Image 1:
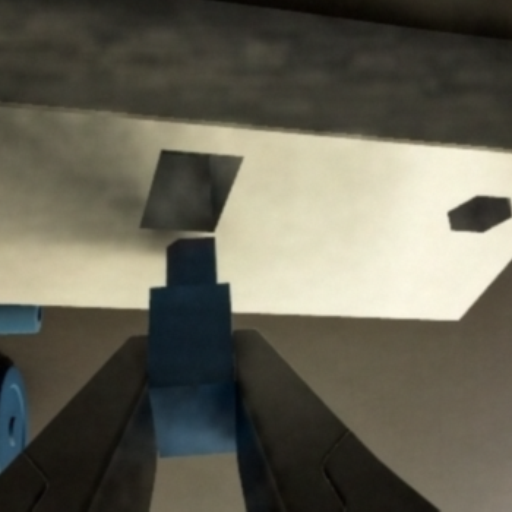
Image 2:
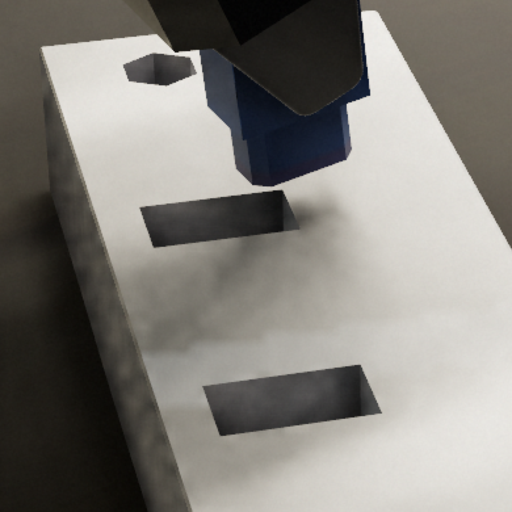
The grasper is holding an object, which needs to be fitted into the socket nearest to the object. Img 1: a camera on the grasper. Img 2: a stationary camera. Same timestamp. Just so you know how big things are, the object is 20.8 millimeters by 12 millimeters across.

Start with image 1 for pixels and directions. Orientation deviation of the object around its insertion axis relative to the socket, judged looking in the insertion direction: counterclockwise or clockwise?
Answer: counterclockwise
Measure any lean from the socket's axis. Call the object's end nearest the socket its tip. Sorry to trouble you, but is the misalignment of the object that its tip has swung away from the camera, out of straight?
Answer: Yes
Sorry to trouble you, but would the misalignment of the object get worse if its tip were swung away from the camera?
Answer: Yes
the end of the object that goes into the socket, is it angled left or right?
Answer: right
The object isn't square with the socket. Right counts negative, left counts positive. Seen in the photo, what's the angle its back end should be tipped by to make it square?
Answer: -2°
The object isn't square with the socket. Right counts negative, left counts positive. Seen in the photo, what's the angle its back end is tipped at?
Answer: 2°
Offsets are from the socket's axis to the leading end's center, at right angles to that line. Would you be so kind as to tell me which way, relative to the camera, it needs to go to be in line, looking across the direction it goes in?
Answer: Toward the camera
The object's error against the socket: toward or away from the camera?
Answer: Away
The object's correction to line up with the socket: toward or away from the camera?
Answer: Toward
